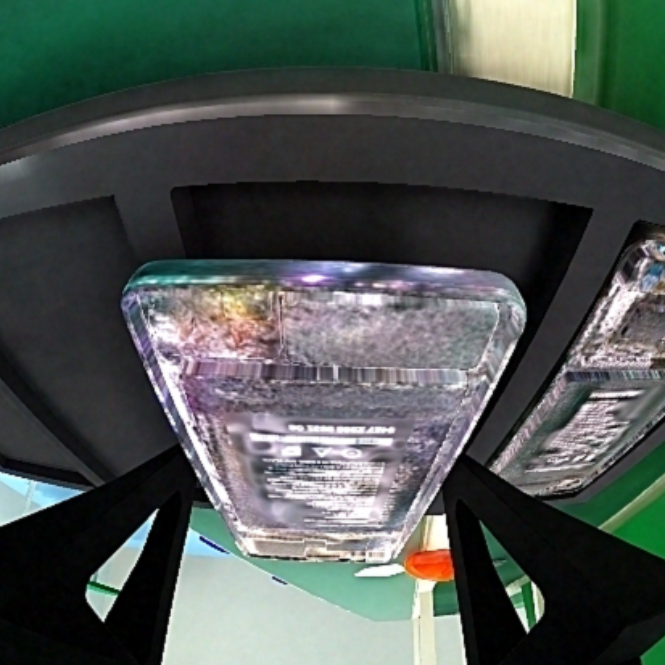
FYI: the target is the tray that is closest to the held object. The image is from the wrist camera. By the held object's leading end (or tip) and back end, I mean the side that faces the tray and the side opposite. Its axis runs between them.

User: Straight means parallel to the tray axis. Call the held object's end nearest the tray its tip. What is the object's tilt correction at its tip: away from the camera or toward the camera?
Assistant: The tip needs 4° toward the camera.

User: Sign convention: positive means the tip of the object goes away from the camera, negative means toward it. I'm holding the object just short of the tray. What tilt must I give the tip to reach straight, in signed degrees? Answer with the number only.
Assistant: -4

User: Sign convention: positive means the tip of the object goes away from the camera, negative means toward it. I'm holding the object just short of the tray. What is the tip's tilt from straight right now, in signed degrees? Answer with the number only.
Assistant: 4

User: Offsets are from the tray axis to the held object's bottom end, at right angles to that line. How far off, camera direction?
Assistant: 2 mm too far from the camera.

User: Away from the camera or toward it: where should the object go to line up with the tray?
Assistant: Toward it

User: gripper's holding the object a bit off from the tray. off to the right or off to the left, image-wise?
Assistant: to the left
